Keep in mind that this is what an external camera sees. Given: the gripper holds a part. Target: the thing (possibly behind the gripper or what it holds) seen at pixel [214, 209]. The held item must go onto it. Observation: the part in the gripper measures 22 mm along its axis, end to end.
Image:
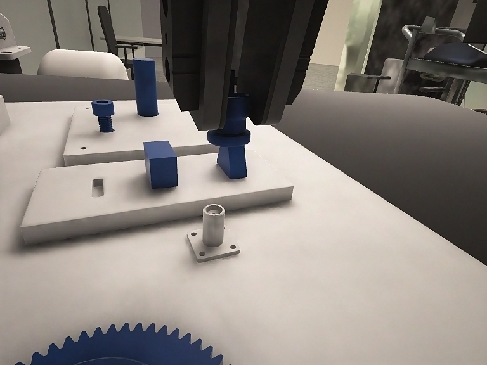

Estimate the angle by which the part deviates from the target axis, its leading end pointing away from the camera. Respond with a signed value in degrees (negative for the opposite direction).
-4

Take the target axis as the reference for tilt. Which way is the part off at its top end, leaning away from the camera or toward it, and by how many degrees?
Away from the camera, 4°

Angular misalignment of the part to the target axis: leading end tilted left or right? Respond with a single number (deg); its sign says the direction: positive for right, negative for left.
3

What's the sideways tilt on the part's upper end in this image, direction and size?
Left, 3°

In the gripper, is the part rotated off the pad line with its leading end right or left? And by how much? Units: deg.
0 degrees
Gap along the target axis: 26.9 mm
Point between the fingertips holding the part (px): (232, 92)
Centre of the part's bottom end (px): (229, 141)
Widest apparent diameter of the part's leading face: 43 px
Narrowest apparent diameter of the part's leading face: 12 px
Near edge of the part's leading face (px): (229, 147)

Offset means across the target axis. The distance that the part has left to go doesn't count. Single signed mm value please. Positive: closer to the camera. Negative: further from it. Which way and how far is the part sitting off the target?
-1.4

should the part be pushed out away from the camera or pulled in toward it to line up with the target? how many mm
pulled in toward the camera, 1.4 mm
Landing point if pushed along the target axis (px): (225, 208)
